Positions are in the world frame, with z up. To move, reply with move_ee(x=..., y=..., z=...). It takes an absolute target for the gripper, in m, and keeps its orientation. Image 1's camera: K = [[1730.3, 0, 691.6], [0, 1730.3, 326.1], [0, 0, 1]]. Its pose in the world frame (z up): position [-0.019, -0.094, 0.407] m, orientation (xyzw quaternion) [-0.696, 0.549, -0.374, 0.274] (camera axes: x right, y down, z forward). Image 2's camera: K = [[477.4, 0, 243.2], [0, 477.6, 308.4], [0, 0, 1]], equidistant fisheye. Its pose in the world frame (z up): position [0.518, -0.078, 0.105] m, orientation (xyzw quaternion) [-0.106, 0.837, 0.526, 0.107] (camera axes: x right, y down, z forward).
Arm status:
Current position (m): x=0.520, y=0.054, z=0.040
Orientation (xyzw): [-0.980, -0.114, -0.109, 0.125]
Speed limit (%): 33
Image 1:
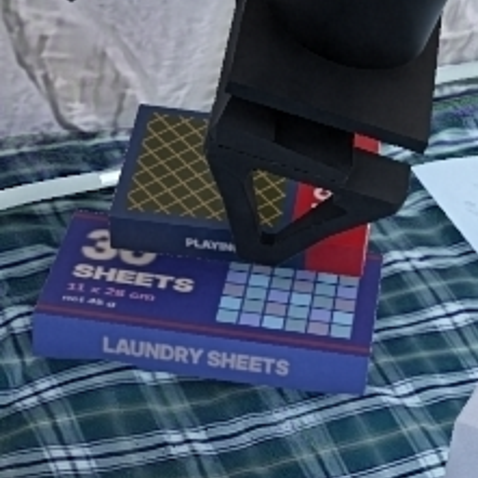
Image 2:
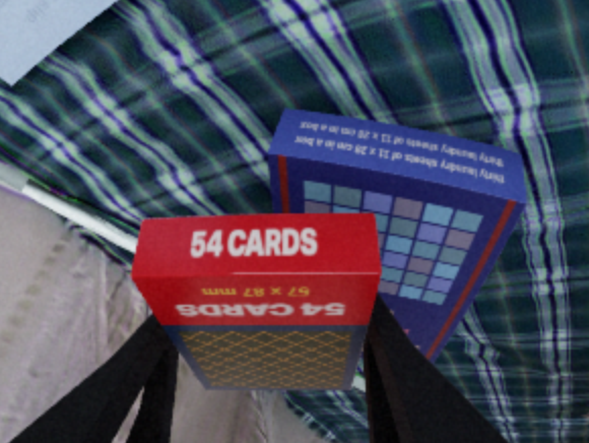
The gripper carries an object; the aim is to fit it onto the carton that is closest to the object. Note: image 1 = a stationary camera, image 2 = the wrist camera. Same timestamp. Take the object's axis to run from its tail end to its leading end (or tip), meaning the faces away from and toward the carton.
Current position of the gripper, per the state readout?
x=0.520, y=0.054, z=0.040
